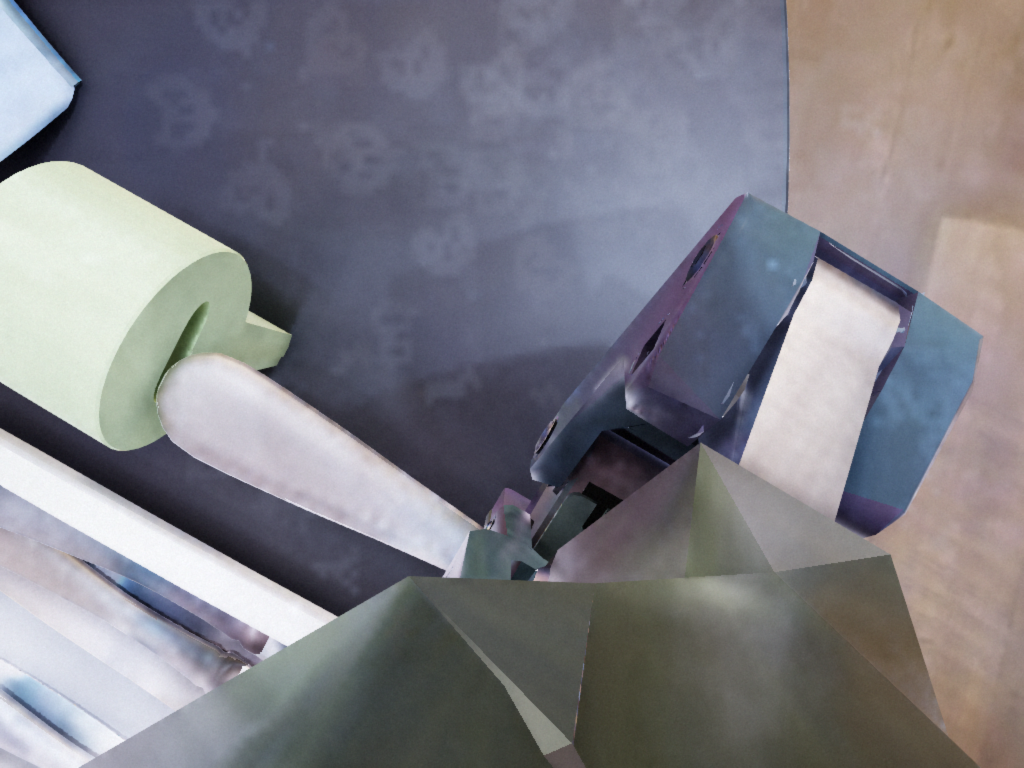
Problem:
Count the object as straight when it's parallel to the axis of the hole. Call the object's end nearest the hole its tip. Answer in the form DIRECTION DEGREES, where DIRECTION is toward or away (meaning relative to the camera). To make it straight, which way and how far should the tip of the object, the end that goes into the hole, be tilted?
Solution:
away 9

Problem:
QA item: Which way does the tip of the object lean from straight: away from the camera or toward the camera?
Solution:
The tip leans 9° toward the camera.

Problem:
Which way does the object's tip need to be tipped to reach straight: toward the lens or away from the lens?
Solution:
Away from the lens, by 9°.

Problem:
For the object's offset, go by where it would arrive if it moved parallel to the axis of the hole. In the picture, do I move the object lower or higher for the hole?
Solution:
Move it higher in the picture.

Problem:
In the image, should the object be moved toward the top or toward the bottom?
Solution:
Top

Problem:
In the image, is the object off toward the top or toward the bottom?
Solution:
Bottom

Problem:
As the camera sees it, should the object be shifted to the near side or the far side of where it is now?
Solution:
the far side

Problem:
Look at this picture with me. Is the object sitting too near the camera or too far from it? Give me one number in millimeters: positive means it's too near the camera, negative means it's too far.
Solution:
+5.1 mm

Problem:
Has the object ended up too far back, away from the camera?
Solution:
No
